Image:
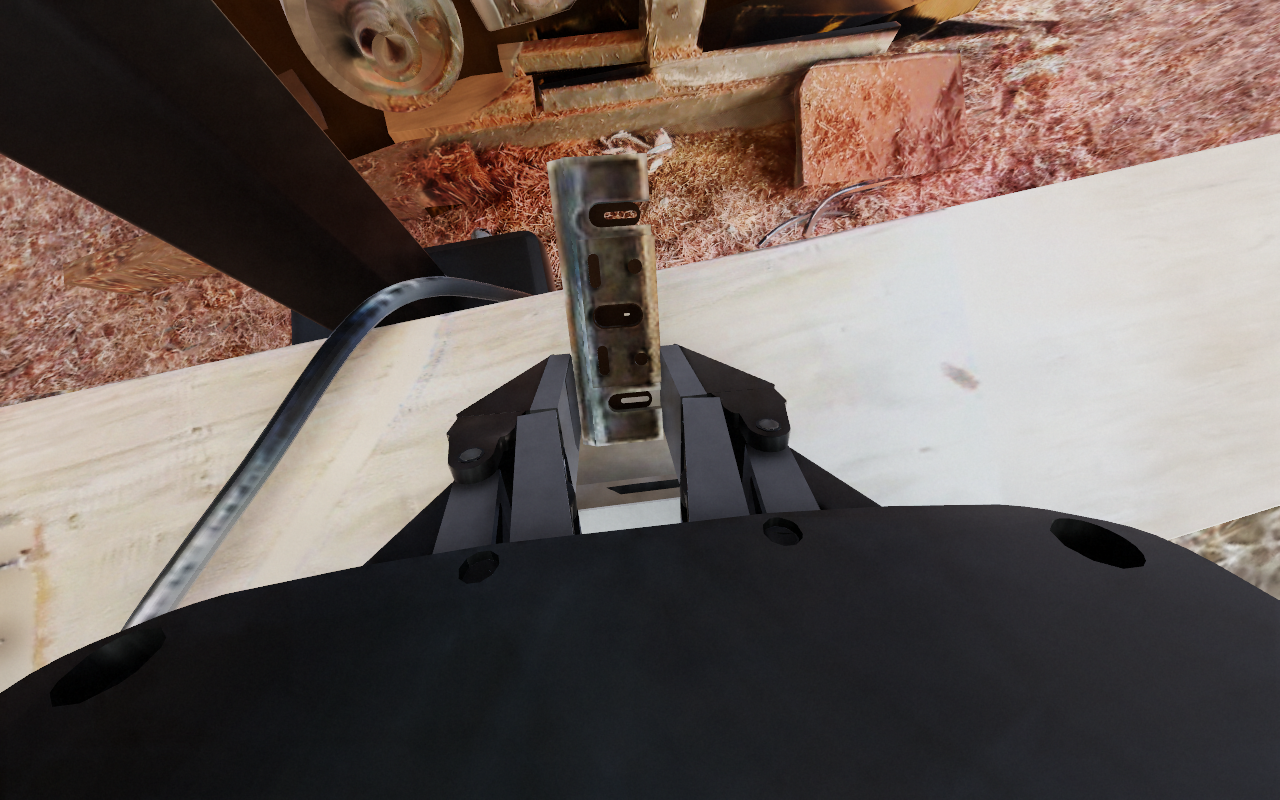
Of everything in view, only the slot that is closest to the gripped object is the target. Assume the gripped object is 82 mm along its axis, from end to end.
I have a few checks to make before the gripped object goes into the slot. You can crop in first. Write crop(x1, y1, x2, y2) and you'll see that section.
crop(360, 60, 930, 630)
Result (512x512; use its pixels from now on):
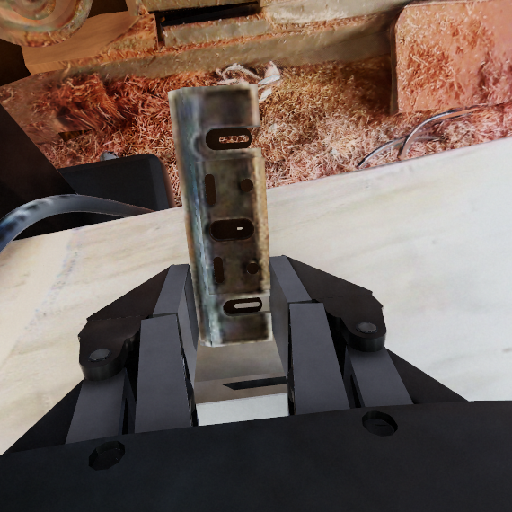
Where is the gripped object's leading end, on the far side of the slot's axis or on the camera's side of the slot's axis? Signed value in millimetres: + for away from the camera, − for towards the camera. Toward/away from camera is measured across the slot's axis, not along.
1.9
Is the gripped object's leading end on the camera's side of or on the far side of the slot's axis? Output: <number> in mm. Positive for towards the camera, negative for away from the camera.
-1.9
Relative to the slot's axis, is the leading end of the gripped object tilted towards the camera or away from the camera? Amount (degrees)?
Towards, 1°
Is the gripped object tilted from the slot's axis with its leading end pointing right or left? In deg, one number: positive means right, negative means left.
-1
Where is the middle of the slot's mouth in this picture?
(259, 382)
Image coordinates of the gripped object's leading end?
(236, 343)
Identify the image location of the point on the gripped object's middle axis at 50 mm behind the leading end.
(223, 200)
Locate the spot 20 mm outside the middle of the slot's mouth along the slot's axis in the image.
(255, 334)
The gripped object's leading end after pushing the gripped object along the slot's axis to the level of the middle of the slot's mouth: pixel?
(240, 382)
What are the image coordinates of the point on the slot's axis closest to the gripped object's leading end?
(256, 343)
